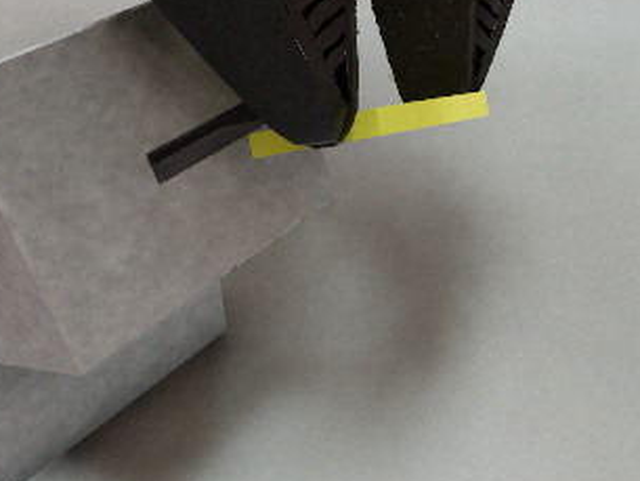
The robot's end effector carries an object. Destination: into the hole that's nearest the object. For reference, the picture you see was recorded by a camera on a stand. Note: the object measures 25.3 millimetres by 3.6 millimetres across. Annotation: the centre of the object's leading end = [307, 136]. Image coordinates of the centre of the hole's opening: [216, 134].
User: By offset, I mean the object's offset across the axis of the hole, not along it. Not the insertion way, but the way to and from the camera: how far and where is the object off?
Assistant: 11.9 mm too far from the camera

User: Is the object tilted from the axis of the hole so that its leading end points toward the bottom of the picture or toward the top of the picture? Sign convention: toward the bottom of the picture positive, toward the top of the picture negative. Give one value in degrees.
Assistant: +1

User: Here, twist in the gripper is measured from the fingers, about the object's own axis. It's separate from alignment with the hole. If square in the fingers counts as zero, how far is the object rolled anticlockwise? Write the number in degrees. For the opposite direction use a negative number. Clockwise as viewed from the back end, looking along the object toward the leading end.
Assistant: -1

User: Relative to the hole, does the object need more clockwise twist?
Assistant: No.

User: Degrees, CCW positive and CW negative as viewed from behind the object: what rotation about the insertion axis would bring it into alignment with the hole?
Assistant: 16°
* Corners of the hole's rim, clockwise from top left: [145, 154], [268, 88], [278, 116], [159, 185]
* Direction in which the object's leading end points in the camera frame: [-0.70, 0.08, 0.71]
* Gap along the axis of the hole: 7.4 mm
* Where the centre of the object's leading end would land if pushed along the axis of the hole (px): [276, 141]
